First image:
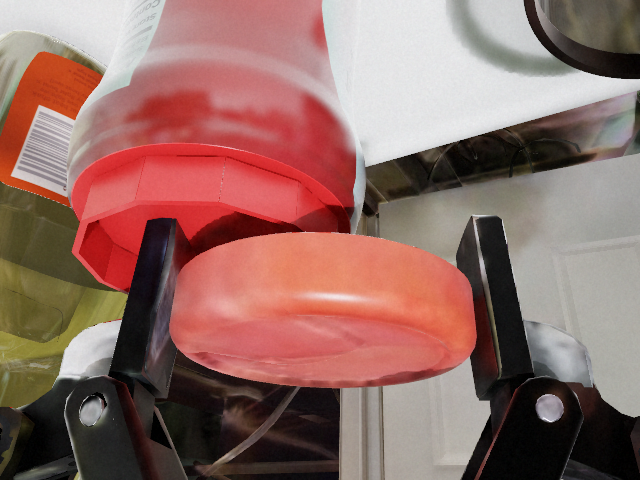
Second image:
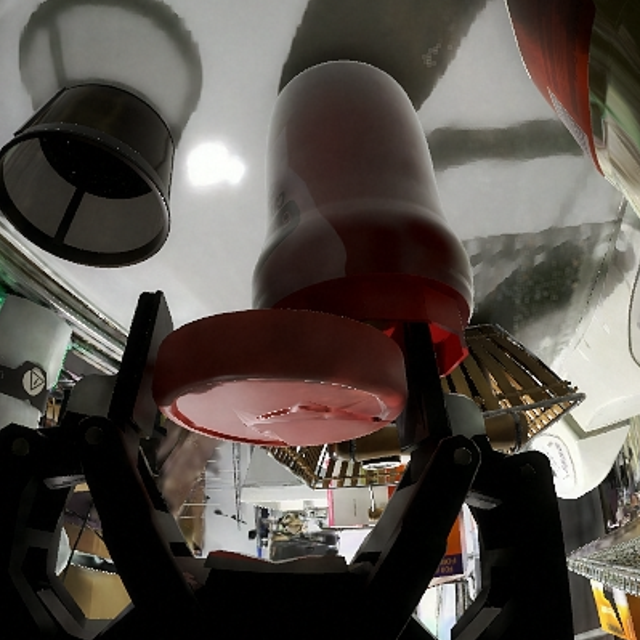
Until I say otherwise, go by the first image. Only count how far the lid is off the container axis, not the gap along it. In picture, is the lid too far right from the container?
Yes

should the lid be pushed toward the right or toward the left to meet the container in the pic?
toward the left
